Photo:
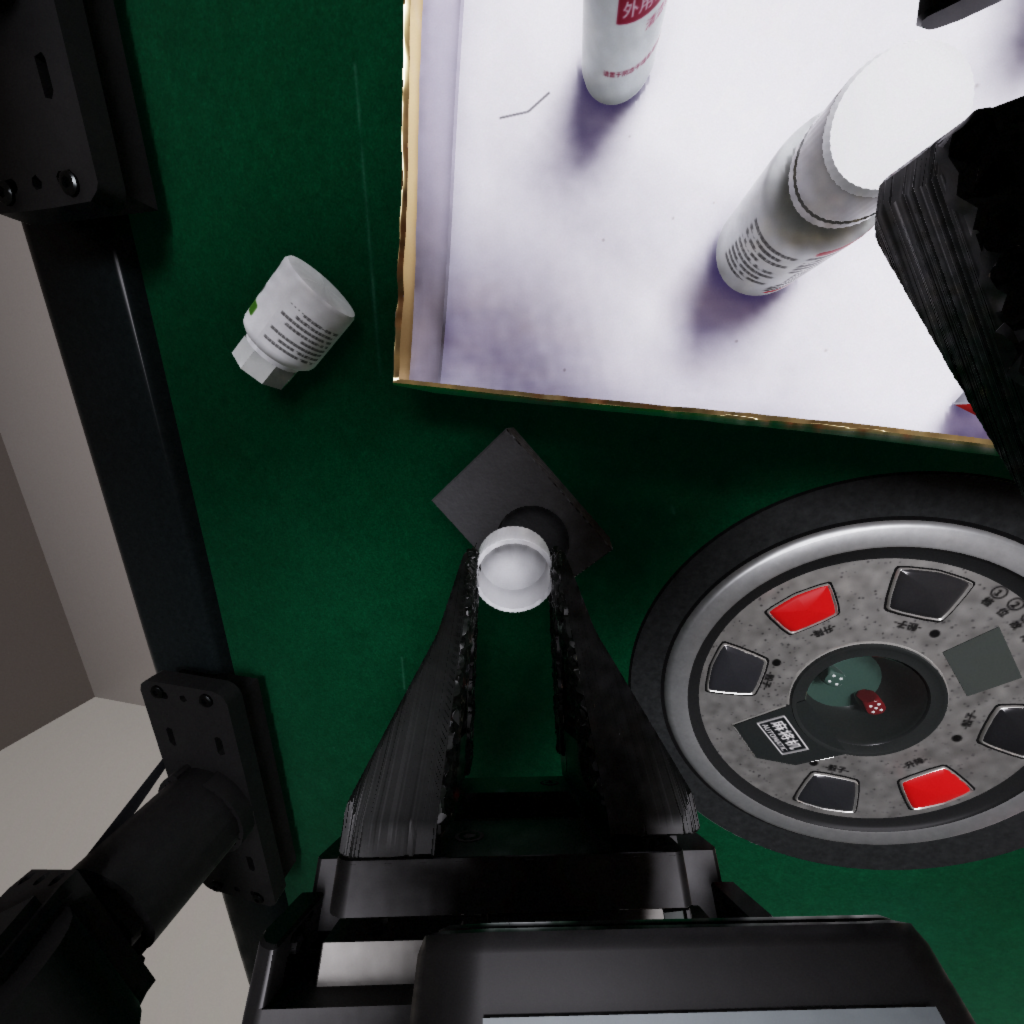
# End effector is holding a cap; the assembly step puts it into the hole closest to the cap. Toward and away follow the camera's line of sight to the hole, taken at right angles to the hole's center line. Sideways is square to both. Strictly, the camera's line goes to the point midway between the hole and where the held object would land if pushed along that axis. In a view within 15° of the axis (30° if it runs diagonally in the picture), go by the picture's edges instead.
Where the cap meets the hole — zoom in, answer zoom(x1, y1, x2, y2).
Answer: zoom(430, 450, 600, 620)
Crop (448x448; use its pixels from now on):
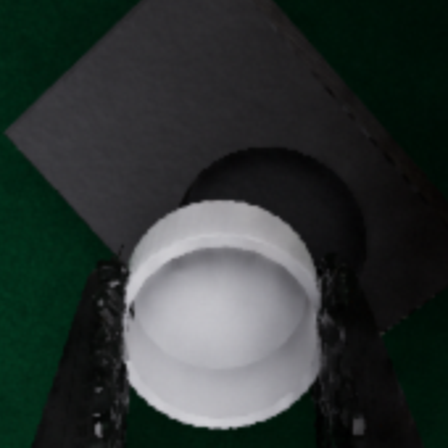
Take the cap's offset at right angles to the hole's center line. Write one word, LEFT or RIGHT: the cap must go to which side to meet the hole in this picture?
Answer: RIGHT
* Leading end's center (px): (220, 287)
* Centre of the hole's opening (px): (269, 240)
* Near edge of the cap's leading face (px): (256, 203)
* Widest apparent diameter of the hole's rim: 193 px
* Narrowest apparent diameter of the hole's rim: 180 px
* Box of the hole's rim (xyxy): [175, 146, 366, 329]
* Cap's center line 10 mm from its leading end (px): (221, 317)
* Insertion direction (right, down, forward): [0.18, -0.25, 0.95]
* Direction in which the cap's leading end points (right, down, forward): [0.00, -0.30, 0.95]
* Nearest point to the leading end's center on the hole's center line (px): (245, 301)
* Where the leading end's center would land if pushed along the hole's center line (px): (248, 228)
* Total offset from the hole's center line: 4.4 mm
